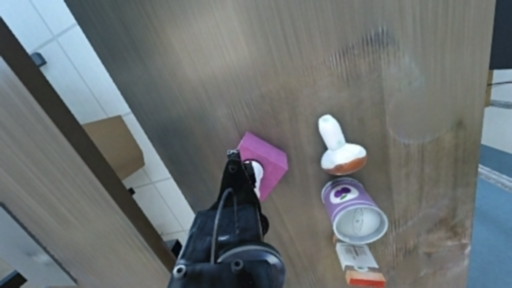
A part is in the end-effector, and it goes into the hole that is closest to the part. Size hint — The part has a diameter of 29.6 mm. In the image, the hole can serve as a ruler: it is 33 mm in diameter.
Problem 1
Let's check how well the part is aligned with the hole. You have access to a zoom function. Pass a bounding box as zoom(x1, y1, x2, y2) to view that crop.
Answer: zoom(210, 110, 310, 210)
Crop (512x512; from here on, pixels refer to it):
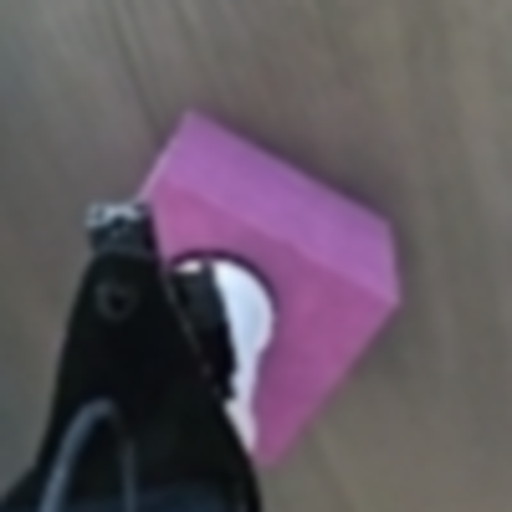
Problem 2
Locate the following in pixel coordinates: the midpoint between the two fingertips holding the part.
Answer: (181, 362)
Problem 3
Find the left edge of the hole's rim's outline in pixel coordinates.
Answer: (147, 291)
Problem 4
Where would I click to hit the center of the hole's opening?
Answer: (210, 307)
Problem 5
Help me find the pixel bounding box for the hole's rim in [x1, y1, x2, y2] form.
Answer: [146, 249, 276, 363]
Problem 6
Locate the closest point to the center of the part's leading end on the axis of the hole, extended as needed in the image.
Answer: (209, 313)
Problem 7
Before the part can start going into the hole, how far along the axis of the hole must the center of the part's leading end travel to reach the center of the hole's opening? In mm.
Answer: 2.8 mm
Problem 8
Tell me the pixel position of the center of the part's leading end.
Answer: (212, 314)
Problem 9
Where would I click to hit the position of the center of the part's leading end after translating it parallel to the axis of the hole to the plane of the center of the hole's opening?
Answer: (214, 308)
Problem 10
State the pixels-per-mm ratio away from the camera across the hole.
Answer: 3.4
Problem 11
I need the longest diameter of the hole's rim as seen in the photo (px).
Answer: 132 px
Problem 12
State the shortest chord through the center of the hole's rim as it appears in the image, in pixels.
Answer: 112 px
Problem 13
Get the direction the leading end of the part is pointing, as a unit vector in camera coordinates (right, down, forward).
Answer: [0.11, -0.32, 0.94]
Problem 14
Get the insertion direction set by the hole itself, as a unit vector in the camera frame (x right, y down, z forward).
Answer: [0.11, -0.38, 0.92]
